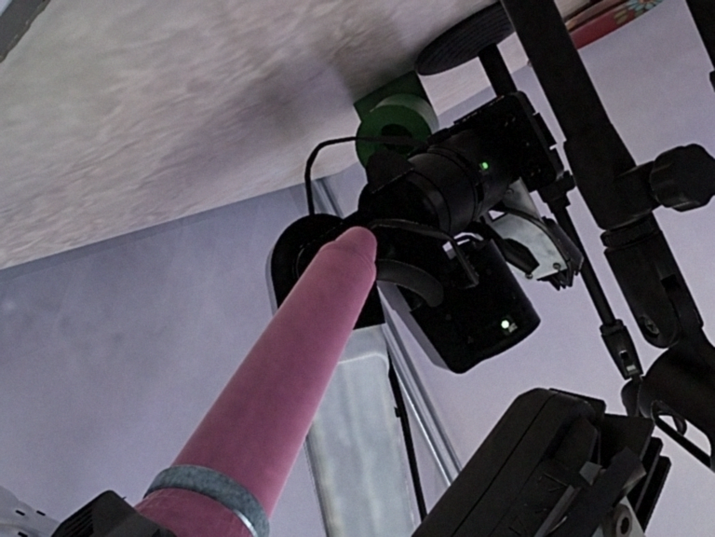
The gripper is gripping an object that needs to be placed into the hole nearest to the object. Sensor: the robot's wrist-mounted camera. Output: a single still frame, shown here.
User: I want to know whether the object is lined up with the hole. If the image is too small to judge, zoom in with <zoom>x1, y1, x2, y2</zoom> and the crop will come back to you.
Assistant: <zoom>180, 70, 490, 380</zoom>
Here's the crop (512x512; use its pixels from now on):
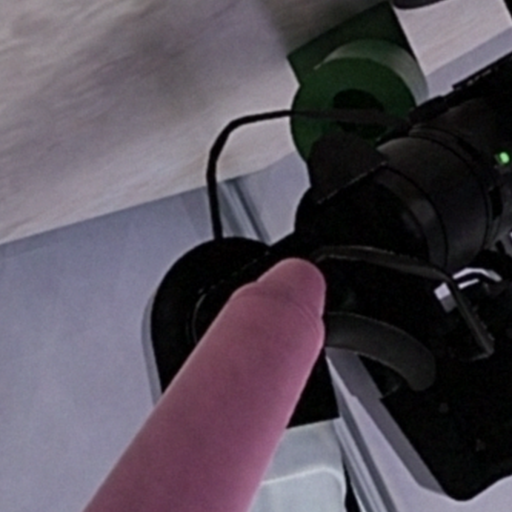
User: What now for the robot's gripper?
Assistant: Swing the object's rear end 4° right and 9° up in the image, pivoting on its leading end. Shift the object 14.5 mm left and 3.6 mm up in the image. Then guide it straight in.
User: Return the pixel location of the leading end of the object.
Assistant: (298,281)
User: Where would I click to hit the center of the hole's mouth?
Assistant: (353,123)
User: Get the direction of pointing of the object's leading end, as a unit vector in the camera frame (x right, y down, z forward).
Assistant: [0.27, -0.52, 0.82]
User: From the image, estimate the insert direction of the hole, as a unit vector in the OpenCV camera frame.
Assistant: [0.20, -0.38, 0.90]
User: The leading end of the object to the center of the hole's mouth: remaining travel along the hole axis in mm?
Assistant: Can't tell exactly from nearly end-on: about 198 to 251 mm. A look from the side would help.
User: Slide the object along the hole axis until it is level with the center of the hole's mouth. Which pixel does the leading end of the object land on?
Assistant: (383,132)
